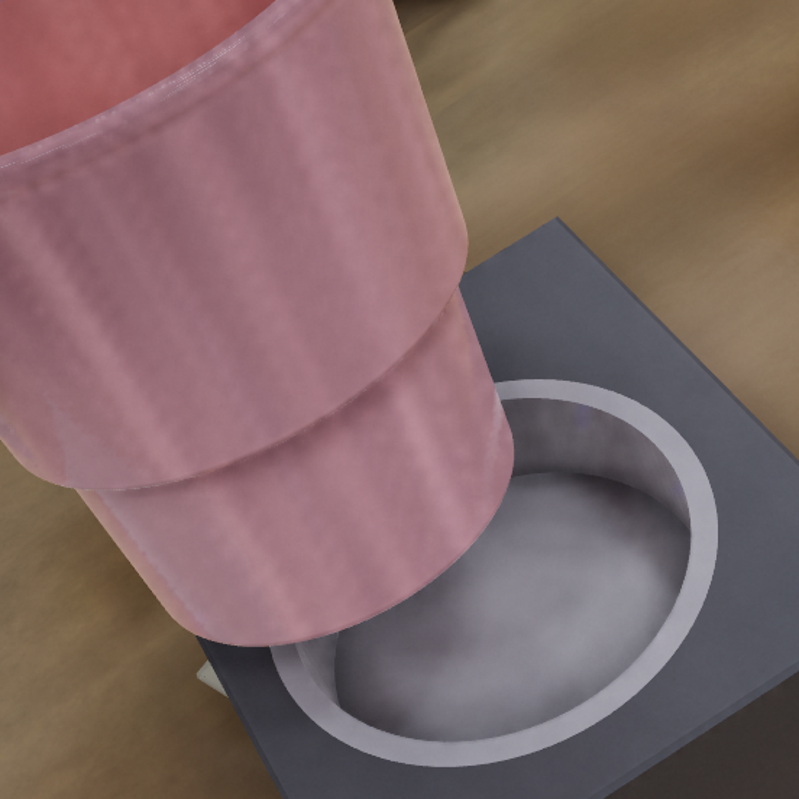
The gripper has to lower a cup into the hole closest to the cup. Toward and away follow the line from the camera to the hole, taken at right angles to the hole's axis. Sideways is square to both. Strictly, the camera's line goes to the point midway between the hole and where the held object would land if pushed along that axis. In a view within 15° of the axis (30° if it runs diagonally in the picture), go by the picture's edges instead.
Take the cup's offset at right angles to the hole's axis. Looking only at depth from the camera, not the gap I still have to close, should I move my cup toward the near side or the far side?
Toward the near side.
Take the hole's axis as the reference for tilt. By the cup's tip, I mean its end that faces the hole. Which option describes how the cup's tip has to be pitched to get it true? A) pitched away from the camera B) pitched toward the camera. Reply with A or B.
A
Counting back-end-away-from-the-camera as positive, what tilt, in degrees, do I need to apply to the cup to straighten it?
-13 degrees
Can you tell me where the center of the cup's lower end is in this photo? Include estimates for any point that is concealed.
(336, 512)
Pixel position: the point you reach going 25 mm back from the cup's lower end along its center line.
(247, 348)
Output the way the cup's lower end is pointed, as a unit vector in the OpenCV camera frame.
[0.35, 0.73, 0.59]
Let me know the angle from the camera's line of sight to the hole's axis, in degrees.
40
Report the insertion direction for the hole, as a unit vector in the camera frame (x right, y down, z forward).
[0.29, 0.58, 0.76]
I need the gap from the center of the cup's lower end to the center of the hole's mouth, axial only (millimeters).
11.0
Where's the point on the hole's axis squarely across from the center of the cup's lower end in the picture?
(458, 505)
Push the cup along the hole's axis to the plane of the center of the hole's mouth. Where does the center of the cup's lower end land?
(367, 564)
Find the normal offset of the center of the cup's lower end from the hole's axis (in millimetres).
15.8
